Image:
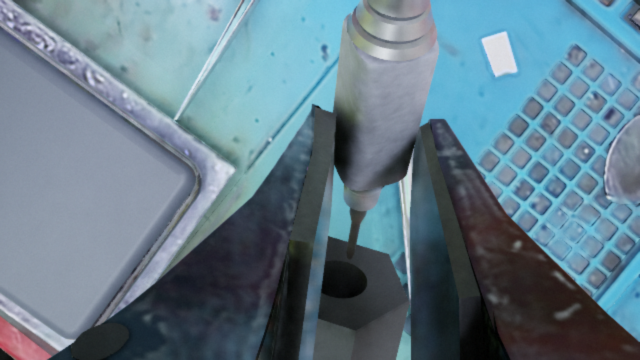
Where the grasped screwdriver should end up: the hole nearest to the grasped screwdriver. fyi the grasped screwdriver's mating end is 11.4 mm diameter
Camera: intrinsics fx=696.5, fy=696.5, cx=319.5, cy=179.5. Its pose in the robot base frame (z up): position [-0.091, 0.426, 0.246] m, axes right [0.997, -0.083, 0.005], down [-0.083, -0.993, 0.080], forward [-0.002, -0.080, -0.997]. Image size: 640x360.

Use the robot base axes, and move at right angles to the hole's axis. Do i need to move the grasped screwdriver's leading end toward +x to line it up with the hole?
No
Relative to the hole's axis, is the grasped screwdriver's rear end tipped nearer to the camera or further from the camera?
Nearer
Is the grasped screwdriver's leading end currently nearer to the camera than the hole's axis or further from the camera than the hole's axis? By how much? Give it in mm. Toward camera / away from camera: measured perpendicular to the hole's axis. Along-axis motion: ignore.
Nearer, 0.5 mm
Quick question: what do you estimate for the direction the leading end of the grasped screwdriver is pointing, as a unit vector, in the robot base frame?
[-0.11, -0.65, -0.75]
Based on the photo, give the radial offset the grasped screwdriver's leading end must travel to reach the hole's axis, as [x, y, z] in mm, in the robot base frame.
[-1.5, 0.6, -0.6]
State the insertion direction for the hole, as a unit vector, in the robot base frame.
[-0.18, -0.87, -0.46]
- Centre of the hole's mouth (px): (338, 278)
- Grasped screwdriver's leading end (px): (349, 258)
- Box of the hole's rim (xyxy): [310, 260, 367, 298]
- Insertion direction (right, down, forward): [-0.11, 0.84, 0.53]
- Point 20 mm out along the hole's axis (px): (349, 212)
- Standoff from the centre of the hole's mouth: 7.2 mm
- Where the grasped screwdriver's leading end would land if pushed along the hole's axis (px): (345, 281)
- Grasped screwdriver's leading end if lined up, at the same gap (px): (342, 255)
